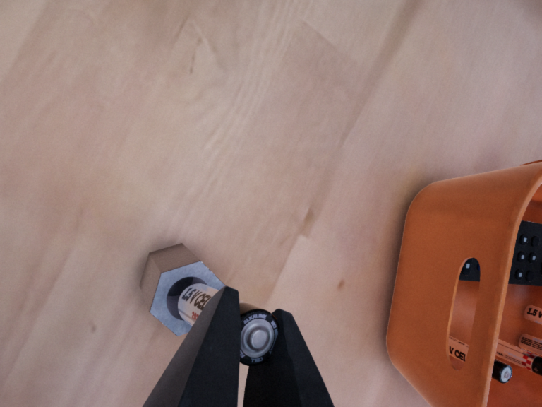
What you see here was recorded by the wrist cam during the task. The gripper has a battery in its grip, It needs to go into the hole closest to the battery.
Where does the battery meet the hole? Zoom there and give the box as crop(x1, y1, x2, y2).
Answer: crop(130, 227, 310, 407)
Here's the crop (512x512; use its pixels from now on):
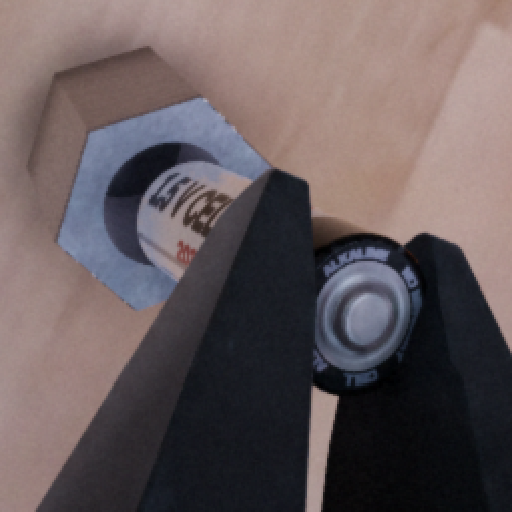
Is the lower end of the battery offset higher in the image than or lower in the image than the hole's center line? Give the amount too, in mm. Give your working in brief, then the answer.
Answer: Leading end at [190, 217], hole at [168, 204]
Gap along the axis ≈ 8.6 mm
Pushed straight in, it lands at [175, 196]
Its miss has a component of 7.2 px toward the top of the picture
Scale that way ≈ 7.33 px/mm
Offset = 7.2 / 7.33 = 1.0 mm
=> 1.0 mm higher
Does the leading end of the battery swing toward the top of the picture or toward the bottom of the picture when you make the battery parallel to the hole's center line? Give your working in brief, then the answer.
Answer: Leading end at [190, 217]
50 mm back along its center line: [367, 319]
If it were straight, that would be at [325, 403]
The difference has a component of 72.2 px toward the top of the picture
At about 10.98 px/mm, that's 72.2 / 10.98 = 6.6 mm
Its back end leans asin(6.6 / 50) = 8° that way, so its leading end points toward the bottom of the picture
=> Up
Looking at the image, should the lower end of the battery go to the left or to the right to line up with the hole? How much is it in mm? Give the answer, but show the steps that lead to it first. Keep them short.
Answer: Leading end at [190, 217], hole at [168, 204]
Gap along the axis ≈ 8.6 mm
Pushed straight in, it lands at [175, 196]
Its miss has a component of 6.9 px to the right
Scale that way ≈ 7.59 px/mm
Offset = 6.9 / 7.59 = 0.9 mm
=> 0.9 mm left
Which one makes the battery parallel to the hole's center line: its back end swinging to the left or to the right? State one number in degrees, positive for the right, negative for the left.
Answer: -5
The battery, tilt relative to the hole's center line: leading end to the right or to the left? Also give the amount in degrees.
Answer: 5° left
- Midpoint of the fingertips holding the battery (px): [342, 241]
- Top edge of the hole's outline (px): [167, 141]
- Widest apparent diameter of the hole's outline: 134 px
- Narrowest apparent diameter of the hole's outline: 118 px
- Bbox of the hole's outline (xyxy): [103, 142, 231, 266]
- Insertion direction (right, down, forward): [-0.40, -0.10, 0.91]
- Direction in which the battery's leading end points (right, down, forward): [-0.47, 0.04, 0.88]
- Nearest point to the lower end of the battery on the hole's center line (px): [183, 225]
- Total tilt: 9°
